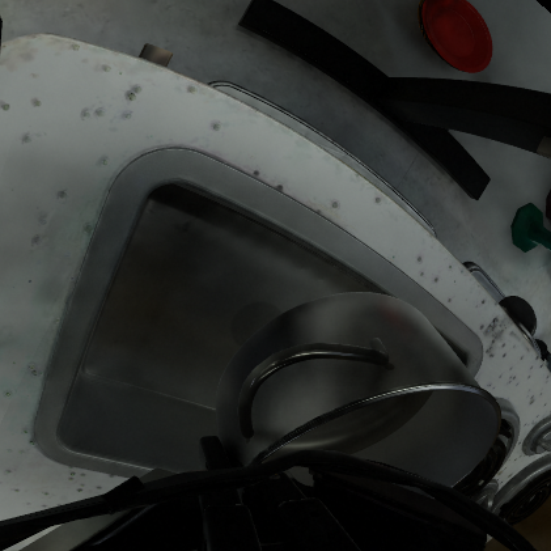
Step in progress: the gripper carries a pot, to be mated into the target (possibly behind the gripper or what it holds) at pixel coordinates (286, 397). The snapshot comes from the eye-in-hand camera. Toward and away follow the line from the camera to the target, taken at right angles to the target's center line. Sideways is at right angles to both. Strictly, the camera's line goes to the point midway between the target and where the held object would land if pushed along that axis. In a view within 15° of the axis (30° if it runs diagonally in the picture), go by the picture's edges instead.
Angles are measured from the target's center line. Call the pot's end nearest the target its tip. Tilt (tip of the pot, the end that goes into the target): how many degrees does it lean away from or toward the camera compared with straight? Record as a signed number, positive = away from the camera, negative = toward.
-9°
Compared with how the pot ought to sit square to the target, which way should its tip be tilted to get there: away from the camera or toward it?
Away from the camera
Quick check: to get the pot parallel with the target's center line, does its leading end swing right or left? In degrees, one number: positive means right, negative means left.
-6
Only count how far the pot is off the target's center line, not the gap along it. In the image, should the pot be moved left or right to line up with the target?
Left
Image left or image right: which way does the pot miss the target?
Image right
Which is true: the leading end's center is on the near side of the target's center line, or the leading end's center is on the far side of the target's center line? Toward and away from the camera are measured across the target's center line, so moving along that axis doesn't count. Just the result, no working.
near side
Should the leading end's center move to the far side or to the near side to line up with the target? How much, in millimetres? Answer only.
far side, 14.4 mm
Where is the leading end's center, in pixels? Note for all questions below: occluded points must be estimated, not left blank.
(326, 377)
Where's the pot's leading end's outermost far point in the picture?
(349, 424)
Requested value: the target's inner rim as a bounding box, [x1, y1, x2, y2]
[51, 170, 473, 508]
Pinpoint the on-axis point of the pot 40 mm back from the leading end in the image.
(353, 443)
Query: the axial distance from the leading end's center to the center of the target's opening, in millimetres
16.8 mm
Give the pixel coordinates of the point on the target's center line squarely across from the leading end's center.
(295, 417)
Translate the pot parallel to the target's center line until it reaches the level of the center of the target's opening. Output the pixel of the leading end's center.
(314, 359)
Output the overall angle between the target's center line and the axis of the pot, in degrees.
11°
